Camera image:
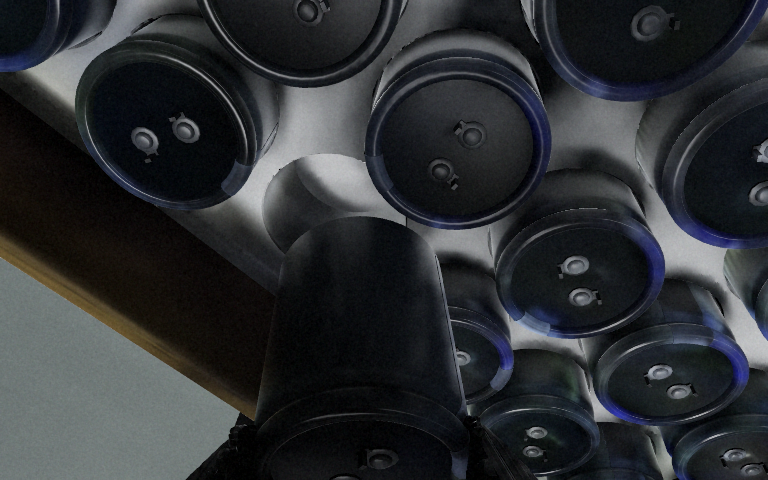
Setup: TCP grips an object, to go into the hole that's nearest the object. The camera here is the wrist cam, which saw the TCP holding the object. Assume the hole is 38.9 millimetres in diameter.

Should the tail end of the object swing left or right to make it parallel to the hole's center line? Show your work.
Leading end at [361, 278]
30 mm back along its center line: [361, 379]
If it were straight, that would be at [339, 376]
The difference has a component of 22.2 px right
At about 5.09 px/mm, that's 22.2 / 5.09 = 4.4 mm
Its tail end leans asin(4.4 / 30) = 8° that way, so its leading end points left
=> left

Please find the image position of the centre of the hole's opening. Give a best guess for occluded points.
[333, 219]

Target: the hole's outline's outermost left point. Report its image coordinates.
[262, 200]

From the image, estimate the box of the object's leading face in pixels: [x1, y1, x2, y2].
[280, 213, 440, 332]

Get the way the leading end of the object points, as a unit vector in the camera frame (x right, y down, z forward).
[-0.04, -0.61, 0.79]

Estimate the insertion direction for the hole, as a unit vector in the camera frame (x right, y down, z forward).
[0.10, -0.59, 0.80]

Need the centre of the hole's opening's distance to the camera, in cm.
14.6 cm

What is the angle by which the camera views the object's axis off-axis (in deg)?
42

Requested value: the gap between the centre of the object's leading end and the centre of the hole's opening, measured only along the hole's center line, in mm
21.5

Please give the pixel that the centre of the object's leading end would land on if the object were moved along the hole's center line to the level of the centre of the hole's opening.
[371, 227]

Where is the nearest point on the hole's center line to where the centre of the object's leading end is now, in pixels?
[317, 269]
